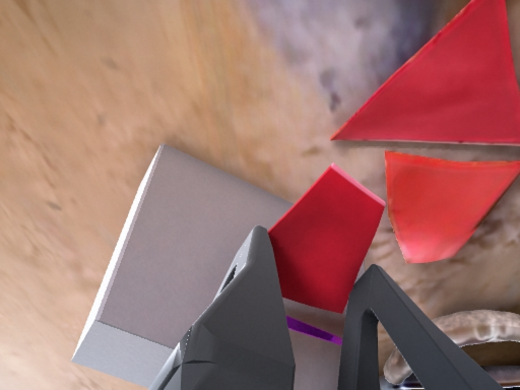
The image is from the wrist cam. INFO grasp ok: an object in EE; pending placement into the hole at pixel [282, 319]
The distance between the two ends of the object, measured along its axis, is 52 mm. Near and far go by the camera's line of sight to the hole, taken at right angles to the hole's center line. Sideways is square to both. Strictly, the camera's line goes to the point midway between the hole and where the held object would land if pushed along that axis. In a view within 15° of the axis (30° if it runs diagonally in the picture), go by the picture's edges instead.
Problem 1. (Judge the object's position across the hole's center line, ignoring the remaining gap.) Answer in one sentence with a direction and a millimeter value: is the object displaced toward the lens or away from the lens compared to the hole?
It is displaced 6 mm toward the lens.
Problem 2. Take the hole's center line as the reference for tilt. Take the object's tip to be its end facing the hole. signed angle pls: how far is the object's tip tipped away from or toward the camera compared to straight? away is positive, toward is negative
-2.9°
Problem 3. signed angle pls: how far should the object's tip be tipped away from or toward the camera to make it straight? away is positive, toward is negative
+2.9°
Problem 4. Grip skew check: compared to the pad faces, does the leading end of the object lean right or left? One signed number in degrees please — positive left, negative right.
-3.9
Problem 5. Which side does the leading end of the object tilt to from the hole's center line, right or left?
Right
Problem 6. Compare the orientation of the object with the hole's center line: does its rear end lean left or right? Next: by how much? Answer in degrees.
Left, 8.2°
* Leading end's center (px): (284, 297)
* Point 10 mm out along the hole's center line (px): (297, 304)
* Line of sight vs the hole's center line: 44.9°
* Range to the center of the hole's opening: 20.3 cm
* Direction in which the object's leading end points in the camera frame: [-0.39, 0.75, 0.53]
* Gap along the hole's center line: 15 mm
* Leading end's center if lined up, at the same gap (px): (304, 297)
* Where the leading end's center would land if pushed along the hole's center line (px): (263, 319)
